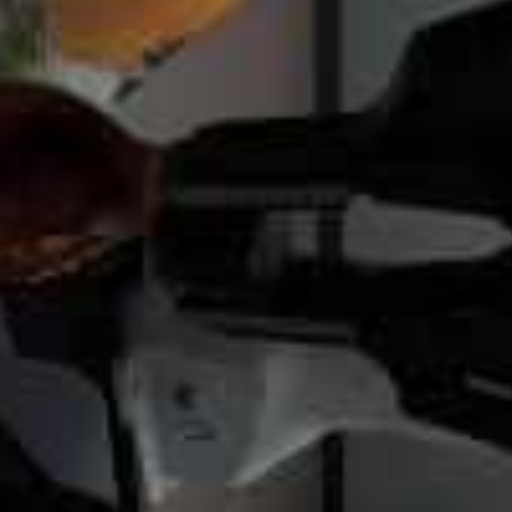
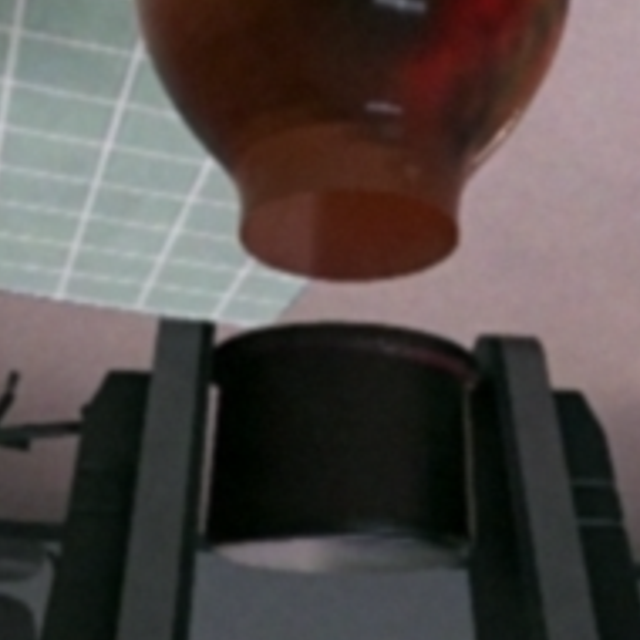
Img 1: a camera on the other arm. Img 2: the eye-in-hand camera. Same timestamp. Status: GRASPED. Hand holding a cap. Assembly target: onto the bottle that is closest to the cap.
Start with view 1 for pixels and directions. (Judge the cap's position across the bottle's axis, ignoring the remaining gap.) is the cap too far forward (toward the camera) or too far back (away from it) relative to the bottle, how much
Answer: too far forward, 10.7 mm

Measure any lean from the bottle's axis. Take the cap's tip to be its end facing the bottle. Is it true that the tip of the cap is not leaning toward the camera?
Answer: Yes

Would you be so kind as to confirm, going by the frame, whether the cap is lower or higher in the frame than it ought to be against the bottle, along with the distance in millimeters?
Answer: Lower, 10.5 mm

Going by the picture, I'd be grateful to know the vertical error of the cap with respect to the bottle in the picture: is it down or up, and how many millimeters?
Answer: Down, 10.5 mm
